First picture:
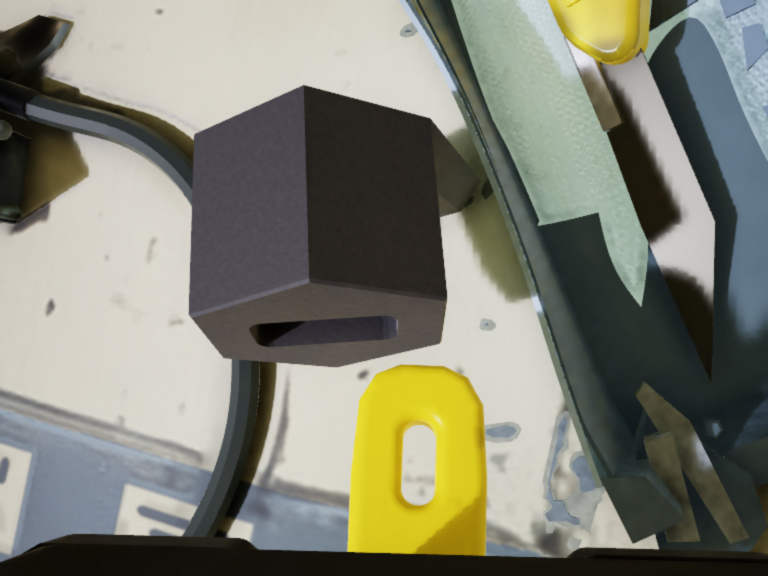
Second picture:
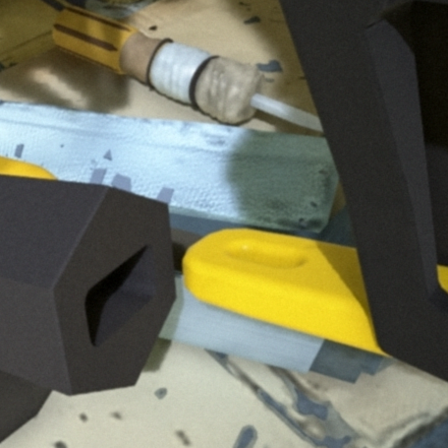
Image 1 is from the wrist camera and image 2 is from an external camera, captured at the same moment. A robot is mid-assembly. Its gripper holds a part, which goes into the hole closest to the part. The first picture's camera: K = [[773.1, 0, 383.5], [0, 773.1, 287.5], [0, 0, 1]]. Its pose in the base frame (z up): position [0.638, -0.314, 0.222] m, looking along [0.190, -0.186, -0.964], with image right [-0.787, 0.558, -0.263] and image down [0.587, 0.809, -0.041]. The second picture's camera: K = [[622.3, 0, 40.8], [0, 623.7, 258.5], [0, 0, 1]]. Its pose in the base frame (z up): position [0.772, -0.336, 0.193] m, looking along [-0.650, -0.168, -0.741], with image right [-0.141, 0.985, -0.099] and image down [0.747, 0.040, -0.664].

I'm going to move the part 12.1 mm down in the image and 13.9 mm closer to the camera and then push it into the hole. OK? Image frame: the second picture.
No. Swing the part's back end 3° up in the image and 5° farther from the camera, pivoting on its leading end. Then make that move, and push it straight in.
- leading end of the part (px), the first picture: (422, 369)
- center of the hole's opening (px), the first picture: (325, 332)
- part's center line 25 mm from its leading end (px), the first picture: (417, 506)
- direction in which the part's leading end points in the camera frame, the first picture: [0.05, -0.93, 0.36]
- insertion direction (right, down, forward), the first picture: [-0.06, -0.93, 0.36]
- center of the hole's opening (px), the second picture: (123, 294)
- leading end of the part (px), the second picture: (197, 256)
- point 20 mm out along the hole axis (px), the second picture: (202, 312)
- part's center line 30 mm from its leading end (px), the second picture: (321, 287)
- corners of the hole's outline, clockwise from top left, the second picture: (82, 294), (152, 239), (157, 293), (92, 352)
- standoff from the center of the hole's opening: 9.5 mm
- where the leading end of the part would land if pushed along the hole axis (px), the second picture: (162, 250)
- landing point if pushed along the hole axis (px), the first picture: (418, 321)

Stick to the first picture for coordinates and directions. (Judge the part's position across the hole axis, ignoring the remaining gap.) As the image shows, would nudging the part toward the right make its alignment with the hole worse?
Yes

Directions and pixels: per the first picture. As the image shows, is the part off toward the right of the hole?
Yes
